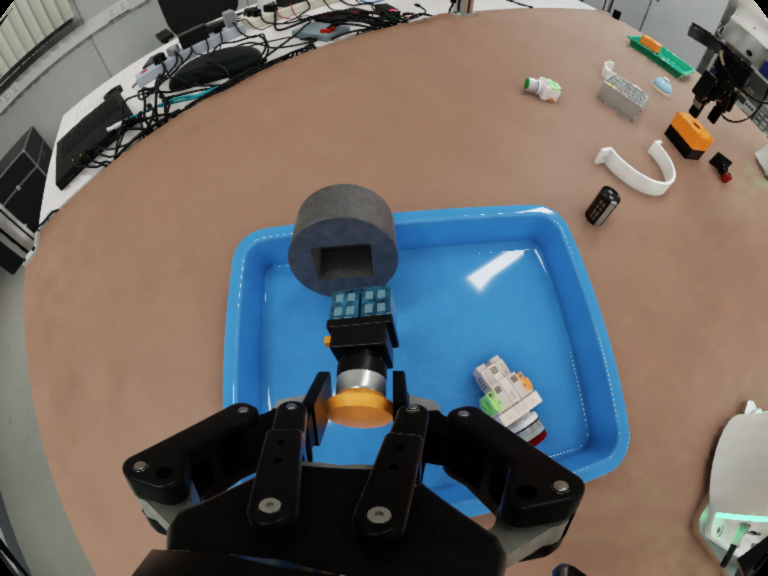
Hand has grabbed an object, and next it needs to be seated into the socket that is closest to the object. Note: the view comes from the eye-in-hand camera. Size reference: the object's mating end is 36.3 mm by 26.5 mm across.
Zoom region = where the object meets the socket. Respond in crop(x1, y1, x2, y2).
crop(200, 190, 460, 450)
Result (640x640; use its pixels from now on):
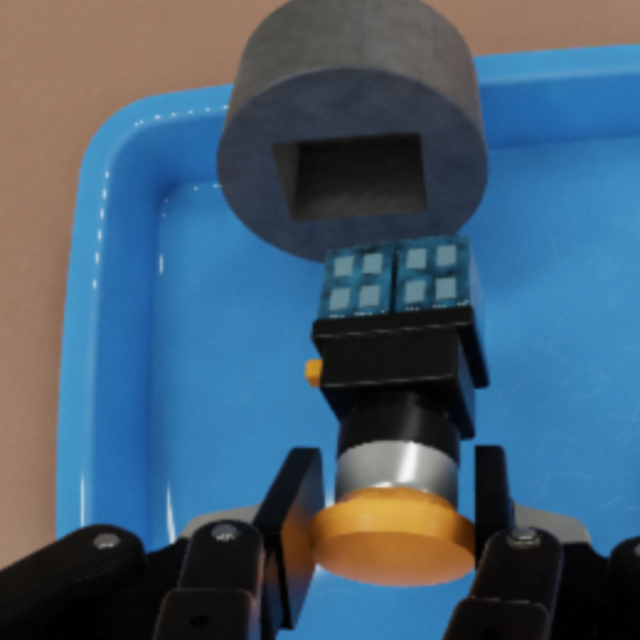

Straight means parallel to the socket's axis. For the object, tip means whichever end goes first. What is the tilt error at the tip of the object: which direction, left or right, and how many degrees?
Right, 4°

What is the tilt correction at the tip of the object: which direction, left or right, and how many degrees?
Left, 4°

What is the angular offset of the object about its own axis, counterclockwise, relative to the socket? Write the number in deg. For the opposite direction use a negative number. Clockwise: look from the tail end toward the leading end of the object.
7

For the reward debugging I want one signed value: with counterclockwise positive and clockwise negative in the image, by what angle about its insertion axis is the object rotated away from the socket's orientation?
7°

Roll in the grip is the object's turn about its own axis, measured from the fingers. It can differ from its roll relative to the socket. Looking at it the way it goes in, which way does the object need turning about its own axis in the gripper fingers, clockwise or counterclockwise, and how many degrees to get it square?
9° clockwise

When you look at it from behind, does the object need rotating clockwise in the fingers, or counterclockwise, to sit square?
clockwise

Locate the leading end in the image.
(408, 260)

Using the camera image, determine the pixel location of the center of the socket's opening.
(351, 178)

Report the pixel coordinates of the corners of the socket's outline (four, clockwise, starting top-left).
(270, 143), (419, 131), (427, 211), (291, 221)

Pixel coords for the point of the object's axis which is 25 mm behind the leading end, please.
(404, 342)

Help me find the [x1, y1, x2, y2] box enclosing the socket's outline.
[270, 131, 427, 221]

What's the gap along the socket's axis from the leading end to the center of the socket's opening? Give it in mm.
30 mm

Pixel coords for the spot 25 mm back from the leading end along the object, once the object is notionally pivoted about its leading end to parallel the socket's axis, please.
(410, 341)

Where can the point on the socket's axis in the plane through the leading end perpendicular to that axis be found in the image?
(347, 260)

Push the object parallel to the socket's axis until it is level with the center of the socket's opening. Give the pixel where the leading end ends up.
(406, 178)

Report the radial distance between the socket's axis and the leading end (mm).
15
